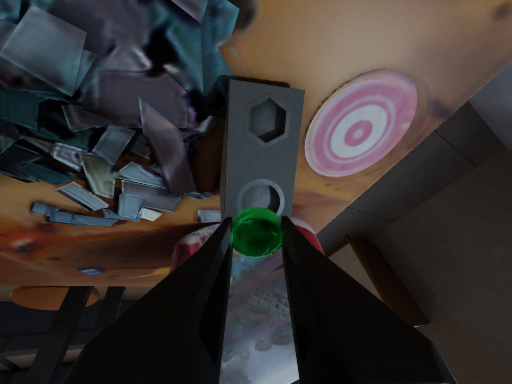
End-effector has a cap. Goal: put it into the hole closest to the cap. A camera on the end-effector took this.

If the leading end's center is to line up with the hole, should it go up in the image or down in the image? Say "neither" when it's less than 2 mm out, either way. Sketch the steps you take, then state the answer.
Leading end at (256, 226), hole at (260, 203)
Gap along the axis ≈ 32.8 mm
Pushed straight in, it lands at (248, 210)
Its miss has a component of 6.3 px down in the image
Scale that way ≈ 1.24 px/mm
Offset = 6.3 / 1.24 = 5.1 mm
=> up

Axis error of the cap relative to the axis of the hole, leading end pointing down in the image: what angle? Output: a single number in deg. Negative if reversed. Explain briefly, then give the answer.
Leading end at (256, 226)
10 mm back along its center line: (256, 237)
If it were straight, that would be at (260, 233)
The difference has a component of 4.9 px down in the image
At about 1.67 px/mm, that's 4.9 / 1.67 = 2.9 mm
Its tail end leans asin(2.9 / 10) = 17° that way, so its leading end points up in the image
=> -17

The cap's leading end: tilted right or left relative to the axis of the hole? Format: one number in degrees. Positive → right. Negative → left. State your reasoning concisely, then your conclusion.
Leading end at (256, 226)
10 mm back along its center line: (256, 237)
If it were straight, that would be at (260, 233)
The difference has a component of 3.0 px left
At about 1.78 px/mm, that's 3.0 / 1.78 = 1.7 mm
Its tail end leans asin(1.7 / 10) = 10° that way, so its leading end points right
=> 10

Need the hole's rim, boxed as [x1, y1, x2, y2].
[240, 183, 280, 221]

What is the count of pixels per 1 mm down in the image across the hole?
1.2

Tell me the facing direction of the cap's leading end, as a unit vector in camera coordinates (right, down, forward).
[-0.01, -0.49, 0.87]

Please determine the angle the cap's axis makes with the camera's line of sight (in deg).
40

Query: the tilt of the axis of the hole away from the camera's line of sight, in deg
20

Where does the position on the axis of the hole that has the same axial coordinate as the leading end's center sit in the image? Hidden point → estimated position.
(272, 217)

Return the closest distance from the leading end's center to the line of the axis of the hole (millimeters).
10.8
